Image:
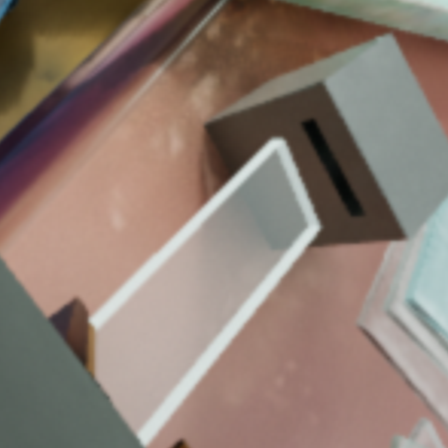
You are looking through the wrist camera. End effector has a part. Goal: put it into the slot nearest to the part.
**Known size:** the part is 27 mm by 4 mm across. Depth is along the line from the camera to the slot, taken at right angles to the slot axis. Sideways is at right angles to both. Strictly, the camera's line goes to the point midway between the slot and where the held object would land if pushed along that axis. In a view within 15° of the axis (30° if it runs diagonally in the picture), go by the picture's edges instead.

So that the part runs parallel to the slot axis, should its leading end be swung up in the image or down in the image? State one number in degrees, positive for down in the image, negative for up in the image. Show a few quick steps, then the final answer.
Leading end at (297, 184)
50 mm back along its center line: (158, 339)
If it were straight, that would be at (142, 316)
The difference has a component of 27.5 px down in the image
At about 5.11 px/mm, that's 27.5 / 5.11 = 5.4 mm
Its back end leans asin(5.4 / 50) = 6° that way, so its leading end points up in the image
Final answer: +6

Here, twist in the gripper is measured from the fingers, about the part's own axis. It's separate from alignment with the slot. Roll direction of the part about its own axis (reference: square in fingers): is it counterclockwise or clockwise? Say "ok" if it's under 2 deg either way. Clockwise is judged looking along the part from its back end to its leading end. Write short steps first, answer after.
Across its leading end, its midline runs from (278, 139) to (314, 226)
Square in the fingers, that would run from (267, 140) to (325, 227)
So it's rolled about 16° clockwise
Final answer: clockwise

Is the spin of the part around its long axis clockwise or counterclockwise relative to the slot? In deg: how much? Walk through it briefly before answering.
Across its leading end, its midline runs from (278, 139) to (314, 226)
Matched to the slot, that would run from (267, 140) to (325, 227)
So it's rolled about 16° clockwise
Final answer: 16 deg clockwise

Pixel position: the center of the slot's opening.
(332, 168)

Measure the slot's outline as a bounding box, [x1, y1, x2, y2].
[300, 118, 365, 216]

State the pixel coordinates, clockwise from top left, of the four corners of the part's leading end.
(272, 138), (284, 139), (321, 228), (308, 225)

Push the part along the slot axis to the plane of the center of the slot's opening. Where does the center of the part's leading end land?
(325, 160)
